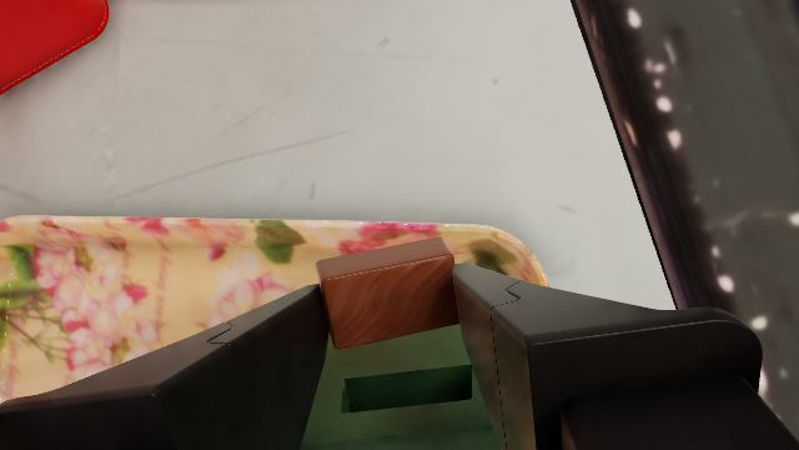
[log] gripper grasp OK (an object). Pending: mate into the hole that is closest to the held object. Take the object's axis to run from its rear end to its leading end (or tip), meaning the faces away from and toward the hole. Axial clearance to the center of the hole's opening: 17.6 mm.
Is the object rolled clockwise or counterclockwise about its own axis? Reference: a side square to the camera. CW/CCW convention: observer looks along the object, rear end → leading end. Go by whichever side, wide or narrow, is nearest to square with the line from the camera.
counterclockwise

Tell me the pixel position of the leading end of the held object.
(396, 331)

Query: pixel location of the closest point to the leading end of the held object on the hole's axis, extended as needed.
(396, 330)

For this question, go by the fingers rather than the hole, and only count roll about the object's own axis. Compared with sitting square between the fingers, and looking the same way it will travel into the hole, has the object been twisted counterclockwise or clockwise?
counterclockwise

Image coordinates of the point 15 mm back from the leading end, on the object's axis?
(387, 277)

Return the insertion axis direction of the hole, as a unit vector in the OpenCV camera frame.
[0.15, 0.94, 0.30]

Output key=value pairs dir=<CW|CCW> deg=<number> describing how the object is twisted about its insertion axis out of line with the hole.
dir=CCW deg=12

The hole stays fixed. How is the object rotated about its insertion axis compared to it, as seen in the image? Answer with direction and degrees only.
counterclockwise 12 degrees

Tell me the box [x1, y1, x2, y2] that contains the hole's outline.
[340, 365, 472, 412]

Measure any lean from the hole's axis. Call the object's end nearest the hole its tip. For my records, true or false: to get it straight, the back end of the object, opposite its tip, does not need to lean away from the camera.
True

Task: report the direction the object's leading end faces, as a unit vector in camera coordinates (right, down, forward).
[0.16, 0.97, 0.21]

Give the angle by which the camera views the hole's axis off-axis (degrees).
56°
